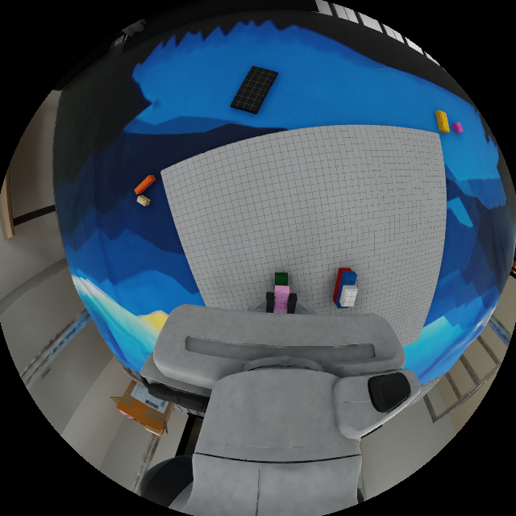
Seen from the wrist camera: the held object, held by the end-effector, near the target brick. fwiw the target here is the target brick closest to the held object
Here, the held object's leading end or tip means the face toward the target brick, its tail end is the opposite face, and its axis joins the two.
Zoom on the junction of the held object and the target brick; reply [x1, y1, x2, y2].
[220, 240, 320, 340]
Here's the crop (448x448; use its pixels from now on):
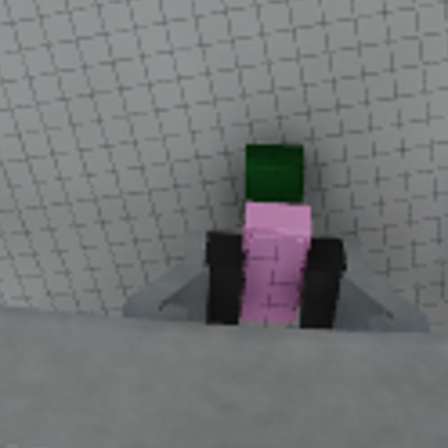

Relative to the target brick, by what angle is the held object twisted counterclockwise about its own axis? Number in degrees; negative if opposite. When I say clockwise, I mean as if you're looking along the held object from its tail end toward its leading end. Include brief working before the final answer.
Across its leading end, its midline runs from [241, 248] to [302, 253]
Matched to the target brick, that would run from [241, 250] to [302, 251]
So it's rolled about 3° clockwise
Answer: -3

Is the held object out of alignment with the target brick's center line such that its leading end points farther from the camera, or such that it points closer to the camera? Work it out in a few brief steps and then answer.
If it were straight, the held object would be seen about 35° from end-on
It's seen about 43° from end-on
Its tail end leans 43 - 35 = 8° farther from the camera, so its leading end points closer to the camera
Answer: closer

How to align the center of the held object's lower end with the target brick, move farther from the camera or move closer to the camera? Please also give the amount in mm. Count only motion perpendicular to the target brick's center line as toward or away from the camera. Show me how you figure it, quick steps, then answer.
Leading end at [272, 251], target brick at [272, 216]
Gap along the axis ≈ 12.9 mm
Pushed straight on, it lands at [271, 223]
Its miss has a component of 7.0 px farther from the camera
Scale that way ≈ 3.13 px/mm
Offset = 7.0 / 3.13 = 2.2 mm
Answer: closer, 2.2 mm

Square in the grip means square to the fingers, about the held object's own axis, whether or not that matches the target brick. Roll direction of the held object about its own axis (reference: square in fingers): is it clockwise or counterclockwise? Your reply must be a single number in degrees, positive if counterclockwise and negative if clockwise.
-1

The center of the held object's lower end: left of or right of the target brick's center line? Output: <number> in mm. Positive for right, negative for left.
-0.4

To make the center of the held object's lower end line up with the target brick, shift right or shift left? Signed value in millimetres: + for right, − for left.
0.4

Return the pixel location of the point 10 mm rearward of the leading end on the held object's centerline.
[272, 278]

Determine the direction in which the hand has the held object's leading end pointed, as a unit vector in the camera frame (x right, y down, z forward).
[0.10, -0.51, 0.85]

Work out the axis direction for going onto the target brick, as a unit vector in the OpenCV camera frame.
[0.10, -0.38, 0.92]
